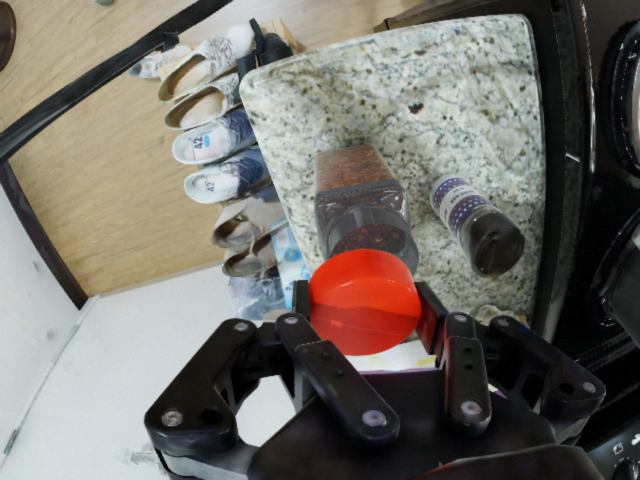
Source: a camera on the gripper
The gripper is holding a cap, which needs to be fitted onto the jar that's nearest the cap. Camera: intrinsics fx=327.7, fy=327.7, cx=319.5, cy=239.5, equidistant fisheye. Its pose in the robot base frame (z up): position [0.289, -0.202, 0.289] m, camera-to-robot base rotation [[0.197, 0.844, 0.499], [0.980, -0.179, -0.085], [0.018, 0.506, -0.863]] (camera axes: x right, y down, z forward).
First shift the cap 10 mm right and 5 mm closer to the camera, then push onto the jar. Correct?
No. Swing the cap's back end 4° closer to the camera, pivoting on its leading end. Then make that move, and push it straight on.
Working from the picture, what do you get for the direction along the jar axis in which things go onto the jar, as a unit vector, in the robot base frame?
[0.00, 0.00, -1.00]
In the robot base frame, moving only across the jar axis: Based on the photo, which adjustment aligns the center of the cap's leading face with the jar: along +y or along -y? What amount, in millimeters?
10 mm +y
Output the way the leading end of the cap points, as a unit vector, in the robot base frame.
[-0.06, 0.00, -1.00]
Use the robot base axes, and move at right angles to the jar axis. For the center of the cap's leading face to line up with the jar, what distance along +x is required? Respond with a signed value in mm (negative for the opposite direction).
-6
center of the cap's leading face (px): (360, 292)
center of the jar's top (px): (374, 265)
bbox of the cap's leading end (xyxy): [306, 248, 412, 327]
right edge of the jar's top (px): (419, 254)
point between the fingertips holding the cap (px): (359, 295)
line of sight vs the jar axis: 36°
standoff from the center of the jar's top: 13 mm
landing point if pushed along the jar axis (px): (357, 276)
